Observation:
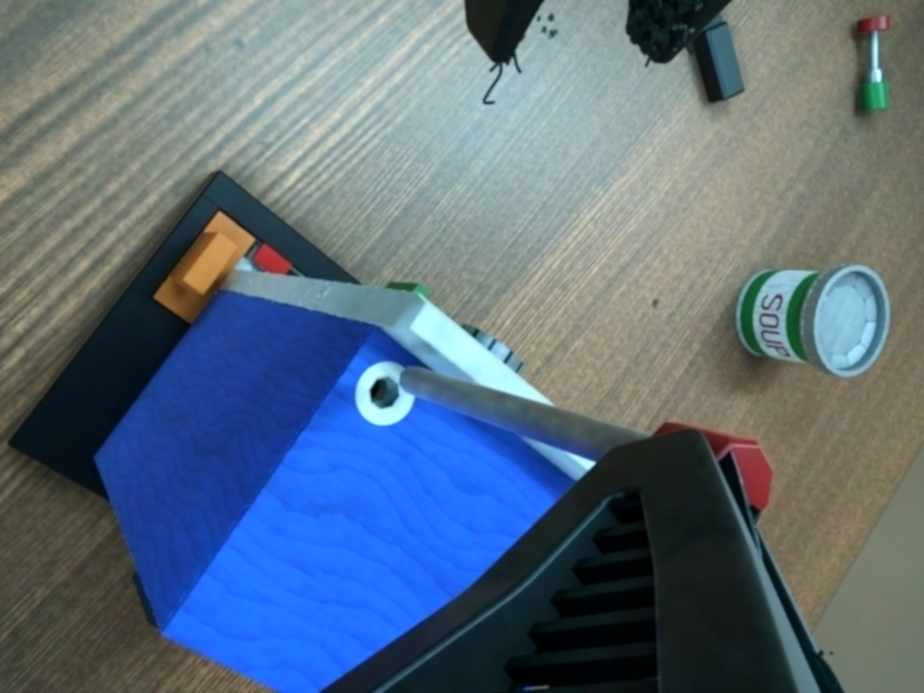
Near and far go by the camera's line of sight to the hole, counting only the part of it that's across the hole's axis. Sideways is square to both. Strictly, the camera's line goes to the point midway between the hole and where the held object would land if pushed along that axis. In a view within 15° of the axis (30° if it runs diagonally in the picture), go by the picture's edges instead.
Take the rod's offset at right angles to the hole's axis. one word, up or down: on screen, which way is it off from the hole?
up

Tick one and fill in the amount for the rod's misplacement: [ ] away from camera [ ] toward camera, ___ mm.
Toward camera, 3.2 mm

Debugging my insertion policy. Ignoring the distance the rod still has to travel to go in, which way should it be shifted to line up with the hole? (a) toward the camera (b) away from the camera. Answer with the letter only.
b

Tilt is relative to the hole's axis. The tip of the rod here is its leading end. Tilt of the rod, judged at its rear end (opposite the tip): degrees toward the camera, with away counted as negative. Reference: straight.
2.2°
